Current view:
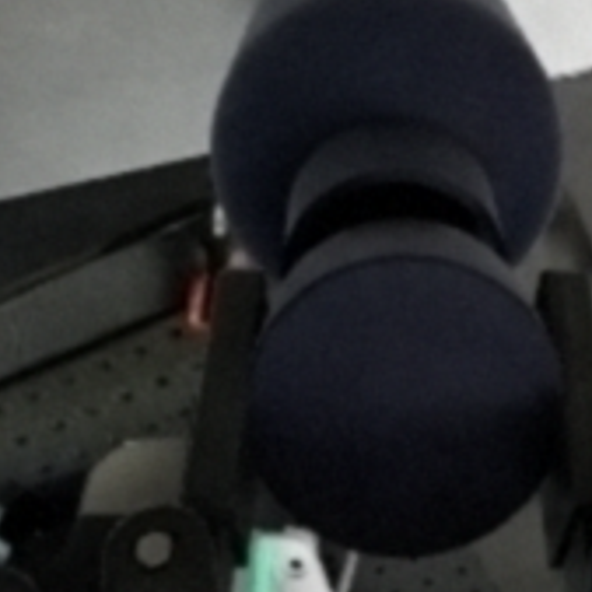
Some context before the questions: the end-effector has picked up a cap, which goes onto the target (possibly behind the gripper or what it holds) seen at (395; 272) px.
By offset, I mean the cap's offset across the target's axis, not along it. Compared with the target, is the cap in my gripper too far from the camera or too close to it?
It's too far from the camera.
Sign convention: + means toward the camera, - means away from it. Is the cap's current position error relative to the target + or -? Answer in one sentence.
The error is -.
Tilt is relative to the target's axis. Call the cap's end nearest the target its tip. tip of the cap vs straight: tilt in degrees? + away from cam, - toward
+15.9°
